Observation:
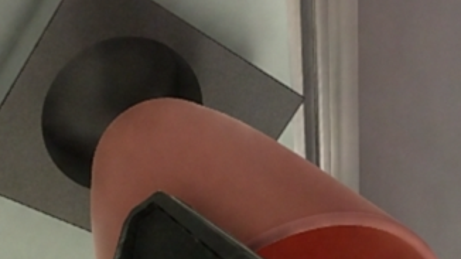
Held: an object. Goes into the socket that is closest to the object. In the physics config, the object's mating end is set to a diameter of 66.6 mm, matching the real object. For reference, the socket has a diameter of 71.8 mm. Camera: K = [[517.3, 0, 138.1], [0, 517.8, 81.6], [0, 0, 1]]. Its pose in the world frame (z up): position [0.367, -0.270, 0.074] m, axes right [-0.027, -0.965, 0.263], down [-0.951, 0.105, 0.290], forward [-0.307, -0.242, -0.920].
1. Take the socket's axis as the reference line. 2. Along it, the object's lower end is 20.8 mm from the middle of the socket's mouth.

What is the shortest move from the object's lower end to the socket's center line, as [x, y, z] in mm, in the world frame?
[11.1, 8.1, 0.0]

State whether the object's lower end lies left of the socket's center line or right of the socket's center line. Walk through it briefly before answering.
Leading end at [157, 159], socket at [125, 118]
Gap along the axis ≈ 20.8 mm
Pushed straight in, it lands at [143, 139]
Its miss has a component of 18.7 px right
Scale that way ≈ 2.23 px/mm
Offset = 18.7 / 2.23 = 8.4 mm
=> right

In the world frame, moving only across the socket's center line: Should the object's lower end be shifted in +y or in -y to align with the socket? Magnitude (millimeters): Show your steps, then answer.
Move right ≈ -8.4 mm, along [-0.03, -1.00, 0.00]
Move down in the image ≈ -10.9 mm, along [-1.00, 0.03, 0.00]
y: -8.4 × -1.0 + -10.9 × 0.03 = 8.1 mm
=> +y, 8.1 mm

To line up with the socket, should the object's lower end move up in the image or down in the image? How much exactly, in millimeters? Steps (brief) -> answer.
Leading end at [157, 159], socket at [125, 118]
Gap along the axis ≈ 20.8 mm
Pushed straight in, it lands at [143, 139]
Its miss has a component of 23.1 px down in the image
Scale that way ≈ 2.12 px/mm
Offset = 23.1 / 2.12 = 10.9 mm
=> up, 10.9 mm

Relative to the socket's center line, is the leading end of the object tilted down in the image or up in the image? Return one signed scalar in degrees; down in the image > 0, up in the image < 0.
-1

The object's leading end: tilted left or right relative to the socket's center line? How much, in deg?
0°

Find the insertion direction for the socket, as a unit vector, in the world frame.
[0.00, 0.00, -1.00]
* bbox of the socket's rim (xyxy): [41, 36, 202, 192]
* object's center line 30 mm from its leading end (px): [183, 196]
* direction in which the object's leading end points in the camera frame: [-0.26, -0.30, 0.92]
